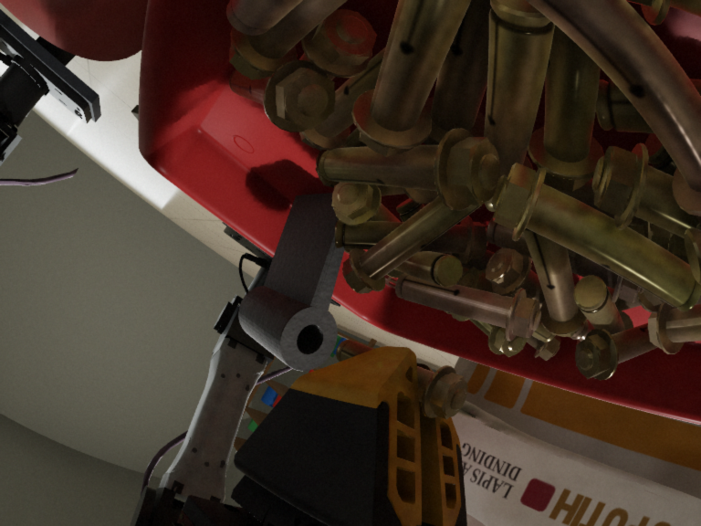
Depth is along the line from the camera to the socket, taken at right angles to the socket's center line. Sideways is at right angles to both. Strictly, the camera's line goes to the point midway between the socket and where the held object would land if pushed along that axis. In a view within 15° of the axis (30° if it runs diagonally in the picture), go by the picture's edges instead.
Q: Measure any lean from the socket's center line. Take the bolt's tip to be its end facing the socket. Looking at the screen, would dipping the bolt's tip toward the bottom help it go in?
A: No
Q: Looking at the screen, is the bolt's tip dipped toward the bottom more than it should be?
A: Yes
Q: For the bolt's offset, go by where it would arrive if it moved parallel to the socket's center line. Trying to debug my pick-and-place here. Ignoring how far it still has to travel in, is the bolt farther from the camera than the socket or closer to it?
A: Farther
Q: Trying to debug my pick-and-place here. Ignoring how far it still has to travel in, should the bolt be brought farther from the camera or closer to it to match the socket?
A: Closer
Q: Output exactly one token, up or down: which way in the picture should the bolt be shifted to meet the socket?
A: down
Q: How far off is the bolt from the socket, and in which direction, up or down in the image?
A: 3.1 mm up
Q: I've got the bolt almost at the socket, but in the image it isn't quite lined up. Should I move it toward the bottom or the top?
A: bottom
